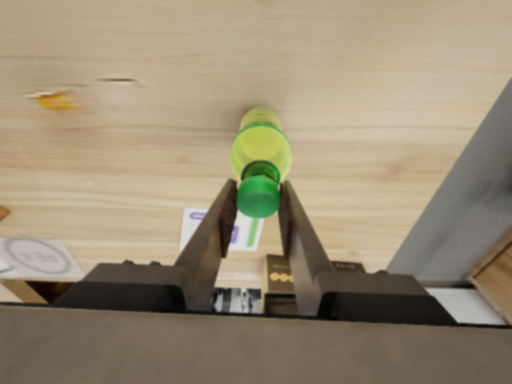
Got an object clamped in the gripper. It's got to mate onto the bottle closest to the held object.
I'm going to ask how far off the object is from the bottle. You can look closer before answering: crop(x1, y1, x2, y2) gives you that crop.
crop(220, 140, 320, 240)
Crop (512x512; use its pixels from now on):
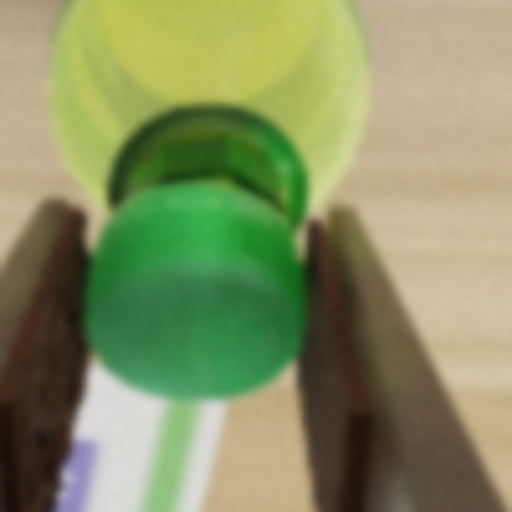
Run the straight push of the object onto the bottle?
Not yet. Swing the object's rear end 13° towards the camera, pivoting on its leading end. Move the object 1.6 mm right. Then guide it straight on.
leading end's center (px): (196, 259)
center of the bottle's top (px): (207, 241)
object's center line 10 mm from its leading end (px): (195, 311)
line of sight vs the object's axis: 45°
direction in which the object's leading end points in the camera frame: [0.03, -0.71, 0.70]
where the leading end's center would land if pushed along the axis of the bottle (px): (196, 240)
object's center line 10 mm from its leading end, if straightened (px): (195, 298)
